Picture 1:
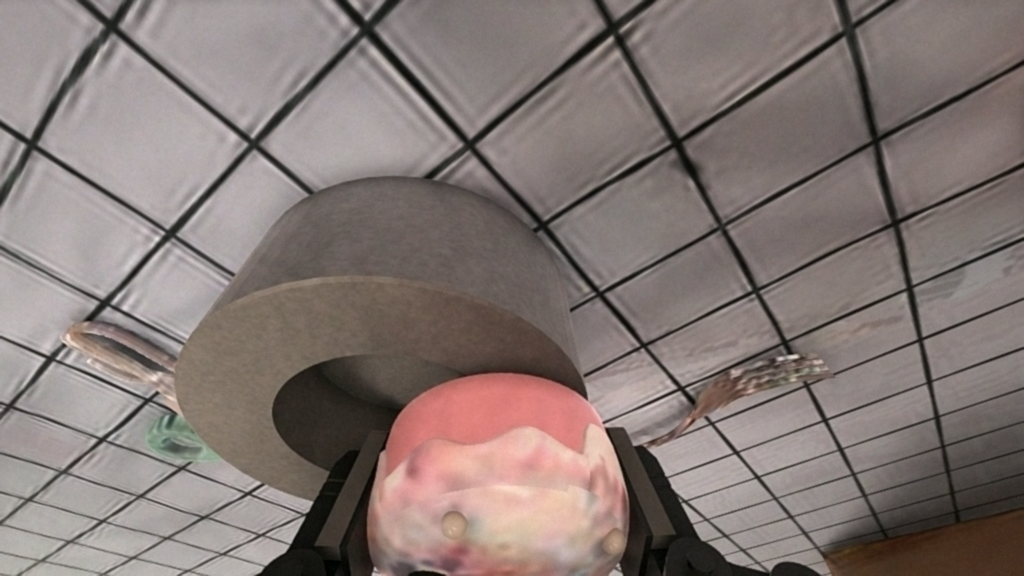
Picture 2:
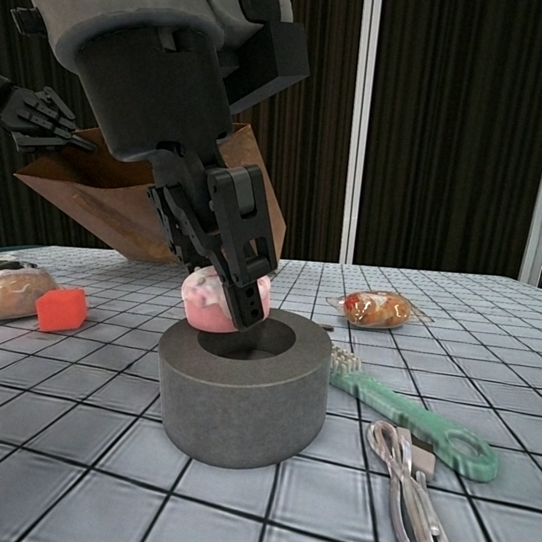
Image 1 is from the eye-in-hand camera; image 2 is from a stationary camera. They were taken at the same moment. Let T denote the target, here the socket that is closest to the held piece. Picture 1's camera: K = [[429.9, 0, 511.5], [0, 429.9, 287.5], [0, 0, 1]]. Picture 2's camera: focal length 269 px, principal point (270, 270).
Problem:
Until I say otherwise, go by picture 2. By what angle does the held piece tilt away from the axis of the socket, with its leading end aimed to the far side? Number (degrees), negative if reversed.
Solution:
2.2
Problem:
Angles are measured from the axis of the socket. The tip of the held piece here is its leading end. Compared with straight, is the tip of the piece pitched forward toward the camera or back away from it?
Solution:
The tip is pitched back away from the camera.
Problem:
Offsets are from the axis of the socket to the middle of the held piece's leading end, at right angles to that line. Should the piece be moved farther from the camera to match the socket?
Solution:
No
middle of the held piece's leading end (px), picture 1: (498, 442)
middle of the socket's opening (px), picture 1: (394, 430)
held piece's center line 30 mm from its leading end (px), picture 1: (500, 547)
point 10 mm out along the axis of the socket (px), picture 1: (388, 462)
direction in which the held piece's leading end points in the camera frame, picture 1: [-0.04, -0.57, 0.82]
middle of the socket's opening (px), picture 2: (247, 334)
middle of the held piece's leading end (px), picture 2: (229, 315)
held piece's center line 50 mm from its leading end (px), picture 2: (224, 253)
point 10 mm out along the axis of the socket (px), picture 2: (247, 320)
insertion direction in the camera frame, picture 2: [-0.04, 0.98, 0.21]
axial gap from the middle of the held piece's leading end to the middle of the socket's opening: 3.1 mm
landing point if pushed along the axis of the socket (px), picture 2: (229, 318)
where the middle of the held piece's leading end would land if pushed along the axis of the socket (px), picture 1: (497, 433)
